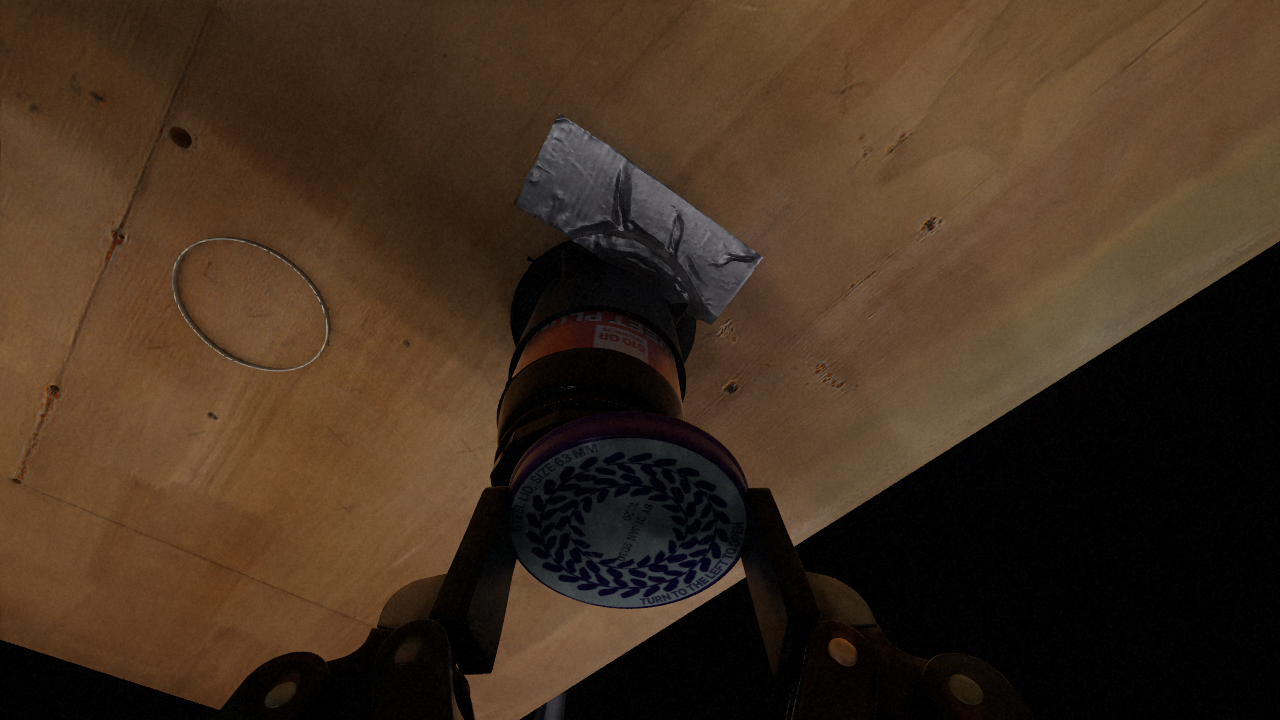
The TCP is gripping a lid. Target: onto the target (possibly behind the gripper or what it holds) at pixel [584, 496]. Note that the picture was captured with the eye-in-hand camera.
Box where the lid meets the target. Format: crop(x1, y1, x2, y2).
crop(380, 190, 910, 720)
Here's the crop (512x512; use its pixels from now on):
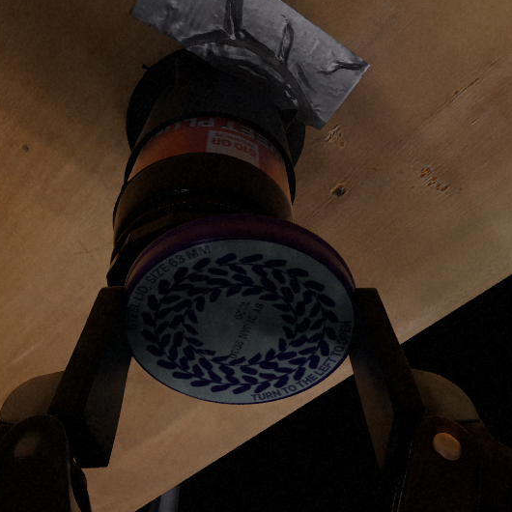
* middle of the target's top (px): [197, 295]
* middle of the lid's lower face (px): [240, 308]
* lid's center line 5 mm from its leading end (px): [240, 321]
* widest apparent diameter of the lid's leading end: 233 px
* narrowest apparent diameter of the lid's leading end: 170 px
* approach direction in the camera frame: [-0.02, -0.48, 0.88]
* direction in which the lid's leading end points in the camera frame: [-0.01, -0.46, 0.89]
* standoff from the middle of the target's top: 13.9 mm
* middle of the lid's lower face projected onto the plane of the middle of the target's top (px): [240, 274]

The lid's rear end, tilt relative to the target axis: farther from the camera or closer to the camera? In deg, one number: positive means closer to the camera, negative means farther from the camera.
+1

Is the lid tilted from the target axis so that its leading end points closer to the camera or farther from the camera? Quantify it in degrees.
1° farther

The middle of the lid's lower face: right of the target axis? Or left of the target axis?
right

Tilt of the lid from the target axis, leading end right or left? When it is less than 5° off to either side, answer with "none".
none

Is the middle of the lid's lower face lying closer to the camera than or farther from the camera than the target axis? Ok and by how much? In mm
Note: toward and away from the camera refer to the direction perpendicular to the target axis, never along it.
10.0 mm closer

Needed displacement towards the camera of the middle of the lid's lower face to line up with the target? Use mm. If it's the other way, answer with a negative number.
-10.0
